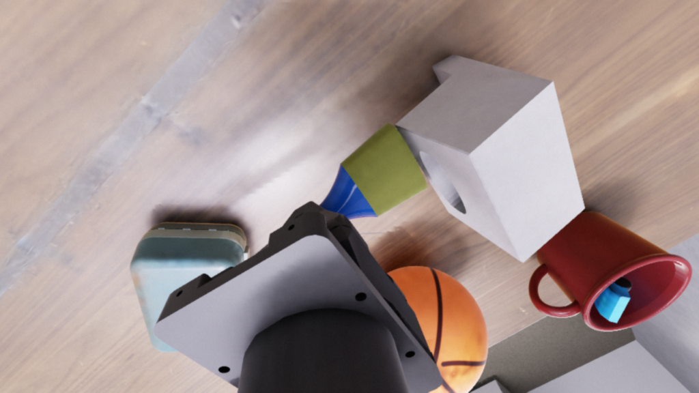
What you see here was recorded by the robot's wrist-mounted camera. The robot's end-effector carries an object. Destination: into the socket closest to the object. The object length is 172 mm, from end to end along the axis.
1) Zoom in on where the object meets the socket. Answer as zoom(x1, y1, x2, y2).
zoom(250, 30, 480, 260)
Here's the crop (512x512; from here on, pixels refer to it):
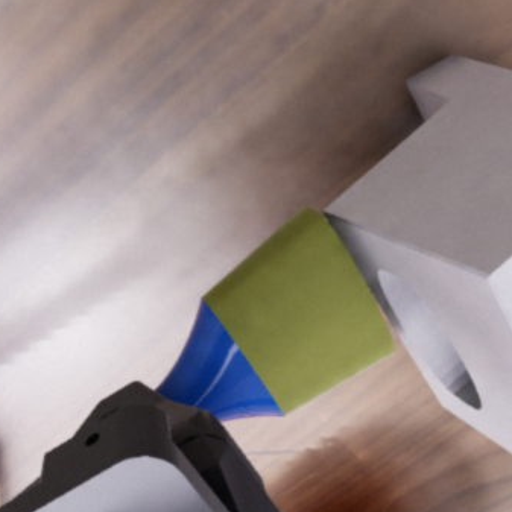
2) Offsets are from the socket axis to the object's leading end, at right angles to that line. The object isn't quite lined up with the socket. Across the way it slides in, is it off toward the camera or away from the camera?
away
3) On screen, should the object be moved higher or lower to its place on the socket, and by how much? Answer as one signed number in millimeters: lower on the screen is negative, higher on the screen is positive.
-27.9 mm
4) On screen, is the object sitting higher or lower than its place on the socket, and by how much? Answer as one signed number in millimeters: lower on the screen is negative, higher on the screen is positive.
+27.9 mm
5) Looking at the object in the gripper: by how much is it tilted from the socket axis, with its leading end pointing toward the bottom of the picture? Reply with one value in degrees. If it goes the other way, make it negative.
4.7
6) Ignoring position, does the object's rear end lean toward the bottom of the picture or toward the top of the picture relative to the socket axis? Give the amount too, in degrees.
Up, 4.7°
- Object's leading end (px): (350, 283)
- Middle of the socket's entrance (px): (430, 343)
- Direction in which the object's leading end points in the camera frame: [0.81, -0.59, 0.01]
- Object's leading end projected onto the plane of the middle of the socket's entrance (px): (362, 273)
